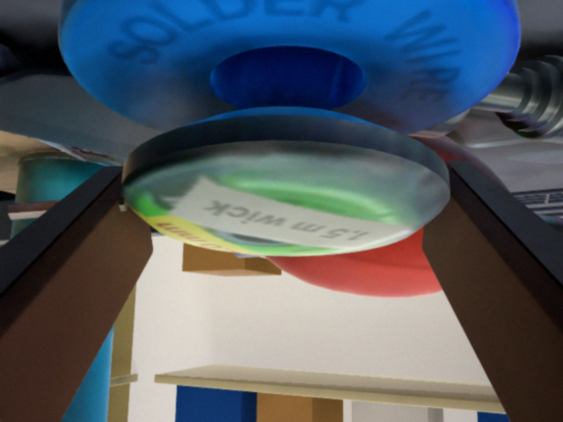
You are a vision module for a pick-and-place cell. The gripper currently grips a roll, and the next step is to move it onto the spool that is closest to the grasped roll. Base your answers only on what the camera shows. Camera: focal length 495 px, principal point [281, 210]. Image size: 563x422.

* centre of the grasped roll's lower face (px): [285, 160]
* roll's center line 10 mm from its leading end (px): [284, 221]
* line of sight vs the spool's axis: 65°
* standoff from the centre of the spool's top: 0.0063 m
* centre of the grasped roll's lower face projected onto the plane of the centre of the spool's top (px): [285, 122]

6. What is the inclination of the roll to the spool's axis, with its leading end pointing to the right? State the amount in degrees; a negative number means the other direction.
0

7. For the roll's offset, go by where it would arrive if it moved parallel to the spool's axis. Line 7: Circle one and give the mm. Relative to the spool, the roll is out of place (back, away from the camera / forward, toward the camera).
Back, away from the camera, 13.3 mm

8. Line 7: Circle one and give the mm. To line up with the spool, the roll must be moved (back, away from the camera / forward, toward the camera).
Forward, toward the camera, 13.3 mm

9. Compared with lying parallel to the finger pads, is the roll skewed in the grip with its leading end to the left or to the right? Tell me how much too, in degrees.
1° right

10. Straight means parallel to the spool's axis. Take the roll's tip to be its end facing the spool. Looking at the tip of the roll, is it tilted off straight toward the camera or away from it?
Away

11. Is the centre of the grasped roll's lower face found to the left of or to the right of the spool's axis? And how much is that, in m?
0.0003 m left

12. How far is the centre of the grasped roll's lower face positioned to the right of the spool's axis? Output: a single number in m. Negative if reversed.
-0.0003
